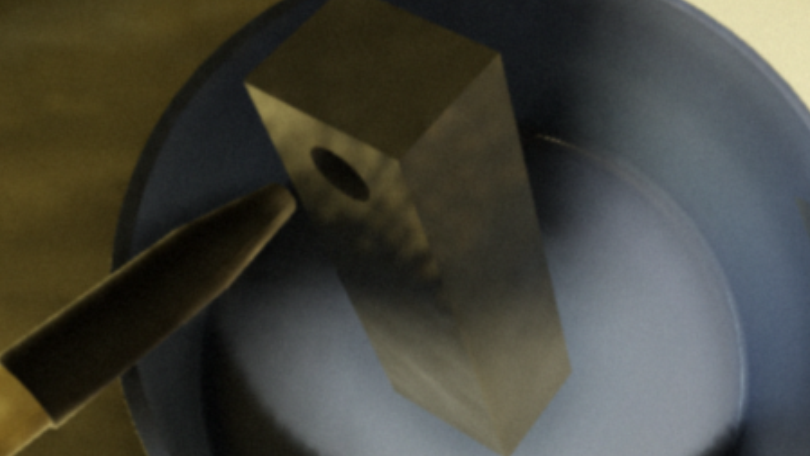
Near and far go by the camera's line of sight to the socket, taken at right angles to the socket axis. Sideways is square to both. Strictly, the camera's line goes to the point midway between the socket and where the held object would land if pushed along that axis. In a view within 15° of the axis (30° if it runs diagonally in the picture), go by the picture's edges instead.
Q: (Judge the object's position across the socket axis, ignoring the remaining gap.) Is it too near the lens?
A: Yes
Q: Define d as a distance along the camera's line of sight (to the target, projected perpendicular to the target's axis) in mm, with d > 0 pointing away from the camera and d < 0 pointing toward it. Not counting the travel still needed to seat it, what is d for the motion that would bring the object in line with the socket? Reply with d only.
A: 2.3
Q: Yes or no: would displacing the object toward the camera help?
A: No
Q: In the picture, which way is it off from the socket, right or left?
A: left
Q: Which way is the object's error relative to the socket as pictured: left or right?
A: Left
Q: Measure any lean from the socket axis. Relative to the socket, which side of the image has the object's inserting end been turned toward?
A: Right
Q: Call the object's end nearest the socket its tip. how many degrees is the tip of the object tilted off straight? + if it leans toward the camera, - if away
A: -5°
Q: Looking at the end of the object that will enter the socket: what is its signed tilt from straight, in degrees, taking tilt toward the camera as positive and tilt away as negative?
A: -5°
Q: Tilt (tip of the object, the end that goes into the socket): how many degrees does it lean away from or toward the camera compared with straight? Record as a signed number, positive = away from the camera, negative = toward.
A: 5°
